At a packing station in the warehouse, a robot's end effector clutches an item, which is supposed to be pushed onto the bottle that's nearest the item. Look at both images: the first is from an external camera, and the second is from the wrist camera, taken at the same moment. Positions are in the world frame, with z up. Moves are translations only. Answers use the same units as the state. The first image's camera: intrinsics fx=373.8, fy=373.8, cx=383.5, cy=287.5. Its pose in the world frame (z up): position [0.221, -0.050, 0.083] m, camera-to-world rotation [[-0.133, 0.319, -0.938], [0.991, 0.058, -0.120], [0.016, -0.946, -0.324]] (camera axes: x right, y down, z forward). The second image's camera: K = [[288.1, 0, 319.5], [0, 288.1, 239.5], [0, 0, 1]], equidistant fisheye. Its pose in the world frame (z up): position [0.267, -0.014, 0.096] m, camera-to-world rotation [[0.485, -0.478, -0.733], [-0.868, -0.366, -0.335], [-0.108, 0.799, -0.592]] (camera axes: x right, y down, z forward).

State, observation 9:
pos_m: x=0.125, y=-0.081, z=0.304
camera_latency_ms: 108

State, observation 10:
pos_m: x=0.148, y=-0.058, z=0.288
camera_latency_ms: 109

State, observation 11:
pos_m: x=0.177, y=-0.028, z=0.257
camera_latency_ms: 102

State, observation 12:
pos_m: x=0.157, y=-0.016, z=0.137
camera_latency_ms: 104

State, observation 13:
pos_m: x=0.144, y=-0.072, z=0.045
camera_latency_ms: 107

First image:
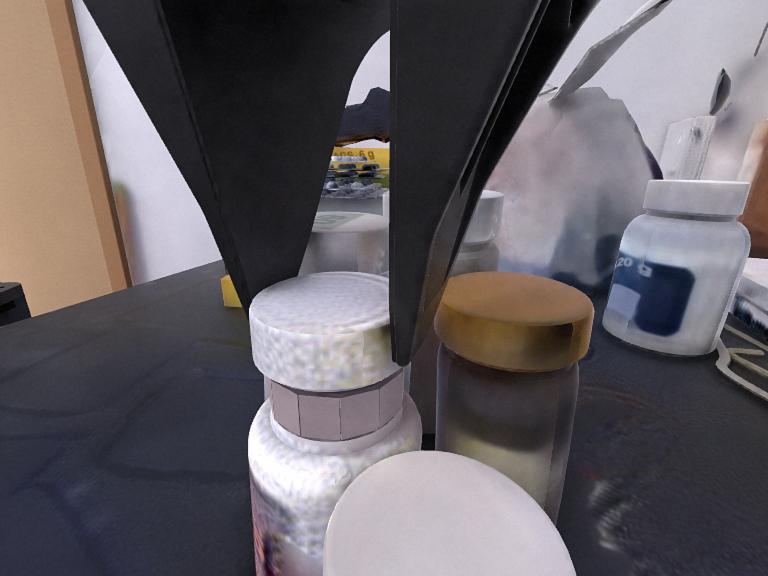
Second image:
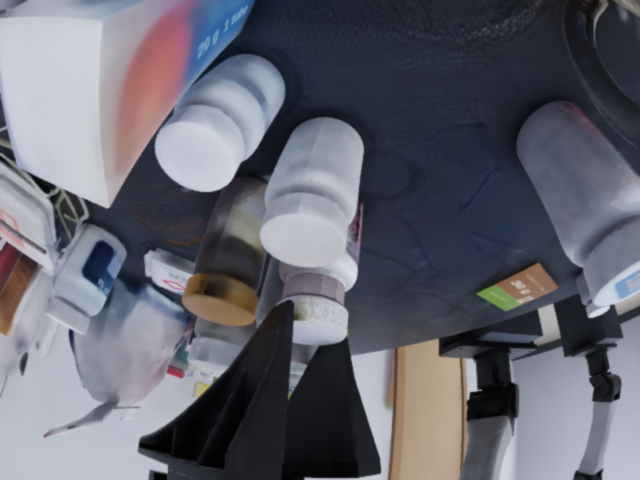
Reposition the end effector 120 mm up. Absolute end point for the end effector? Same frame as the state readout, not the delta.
x=0.144, y=-0.072, z=0.165
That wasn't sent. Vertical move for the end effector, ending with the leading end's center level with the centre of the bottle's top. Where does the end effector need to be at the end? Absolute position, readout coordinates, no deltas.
x=0.144, y=-0.072, z=0.044
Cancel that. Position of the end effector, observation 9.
x=0.125, y=-0.081, z=0.304
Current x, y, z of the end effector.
x=0.144, y=-0.072, z=0.045
